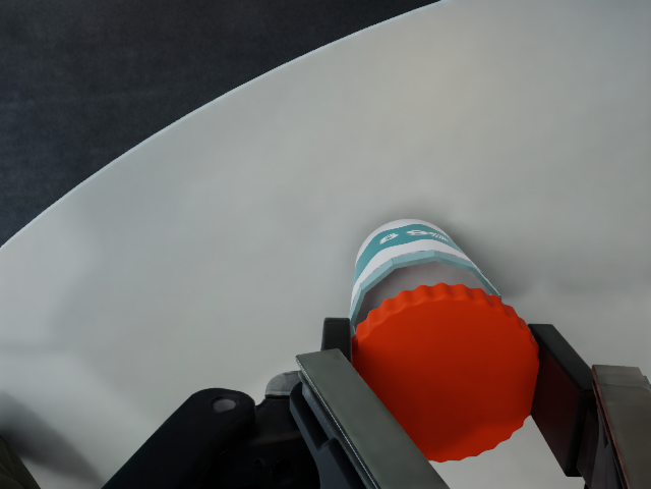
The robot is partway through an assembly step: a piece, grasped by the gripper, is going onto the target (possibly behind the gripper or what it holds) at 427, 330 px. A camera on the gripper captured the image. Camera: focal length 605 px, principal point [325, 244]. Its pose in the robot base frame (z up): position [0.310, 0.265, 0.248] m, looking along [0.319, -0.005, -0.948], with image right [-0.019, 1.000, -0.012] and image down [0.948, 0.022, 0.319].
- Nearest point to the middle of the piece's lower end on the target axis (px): [434, 354]
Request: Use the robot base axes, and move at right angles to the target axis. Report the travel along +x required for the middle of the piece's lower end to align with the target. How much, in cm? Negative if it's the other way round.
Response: -0.41
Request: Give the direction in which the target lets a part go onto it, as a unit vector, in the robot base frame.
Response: [0.00, 0.00, -1.00]
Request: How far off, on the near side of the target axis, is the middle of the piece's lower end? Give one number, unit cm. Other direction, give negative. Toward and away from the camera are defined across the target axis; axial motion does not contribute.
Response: -0.43
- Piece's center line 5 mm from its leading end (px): [441, 378]
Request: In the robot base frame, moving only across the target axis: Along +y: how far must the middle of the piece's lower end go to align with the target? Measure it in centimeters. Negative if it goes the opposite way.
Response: -0.13
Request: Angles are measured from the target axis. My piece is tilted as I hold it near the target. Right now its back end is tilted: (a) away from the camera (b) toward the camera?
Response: a
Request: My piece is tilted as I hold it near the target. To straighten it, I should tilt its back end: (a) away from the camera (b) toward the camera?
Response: b
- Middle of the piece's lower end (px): [438, 368]
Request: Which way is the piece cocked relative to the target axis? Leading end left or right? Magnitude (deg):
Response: 1.4° right
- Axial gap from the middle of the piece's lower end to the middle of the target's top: 1.41 cm
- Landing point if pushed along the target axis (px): [430, 343]
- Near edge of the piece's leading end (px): [411, 285]
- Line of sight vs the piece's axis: 34.4°
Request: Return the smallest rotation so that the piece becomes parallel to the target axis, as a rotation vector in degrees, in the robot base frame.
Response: [0, -3, 0]
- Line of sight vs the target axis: 28.0°
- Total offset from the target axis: 0.43 cm
